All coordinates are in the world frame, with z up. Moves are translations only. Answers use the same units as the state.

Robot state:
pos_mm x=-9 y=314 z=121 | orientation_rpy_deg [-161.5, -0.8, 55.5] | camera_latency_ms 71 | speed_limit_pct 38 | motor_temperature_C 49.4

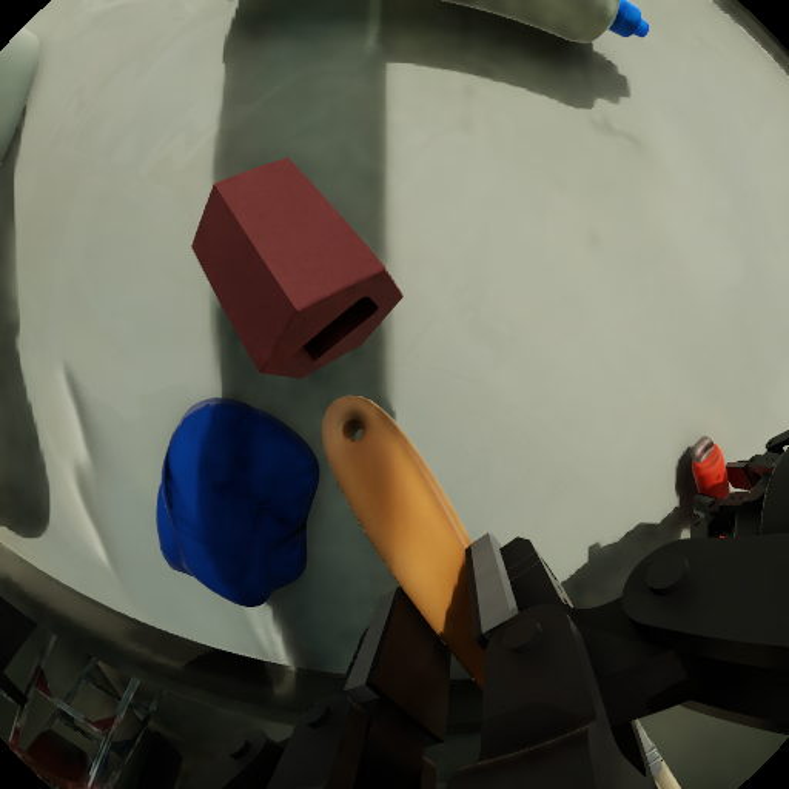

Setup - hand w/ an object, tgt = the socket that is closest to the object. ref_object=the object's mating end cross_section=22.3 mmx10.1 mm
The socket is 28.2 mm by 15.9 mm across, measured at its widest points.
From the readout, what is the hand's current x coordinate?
-9 mm
